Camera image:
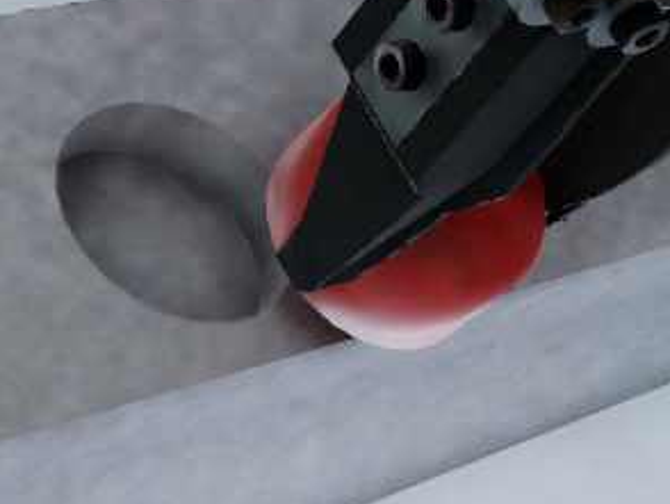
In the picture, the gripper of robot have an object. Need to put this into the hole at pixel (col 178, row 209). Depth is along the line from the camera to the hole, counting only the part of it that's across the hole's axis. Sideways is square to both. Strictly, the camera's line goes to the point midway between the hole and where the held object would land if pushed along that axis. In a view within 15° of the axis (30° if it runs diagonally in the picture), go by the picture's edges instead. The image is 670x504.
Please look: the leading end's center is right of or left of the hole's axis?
right

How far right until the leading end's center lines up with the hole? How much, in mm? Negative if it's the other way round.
-21.1

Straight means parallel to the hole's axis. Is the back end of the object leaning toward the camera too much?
Yes

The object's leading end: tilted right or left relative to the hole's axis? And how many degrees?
7° left

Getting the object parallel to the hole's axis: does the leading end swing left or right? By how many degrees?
7° right

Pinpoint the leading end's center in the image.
[373, 236]

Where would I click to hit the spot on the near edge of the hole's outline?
[113, 284]

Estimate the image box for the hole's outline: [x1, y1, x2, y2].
[55, 102, 297, 322]

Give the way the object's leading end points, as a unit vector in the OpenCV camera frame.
[-0.48, 0.51, 0.71]

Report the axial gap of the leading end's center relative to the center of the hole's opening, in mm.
6.3

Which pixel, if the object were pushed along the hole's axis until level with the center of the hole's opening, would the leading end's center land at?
[349, 263]
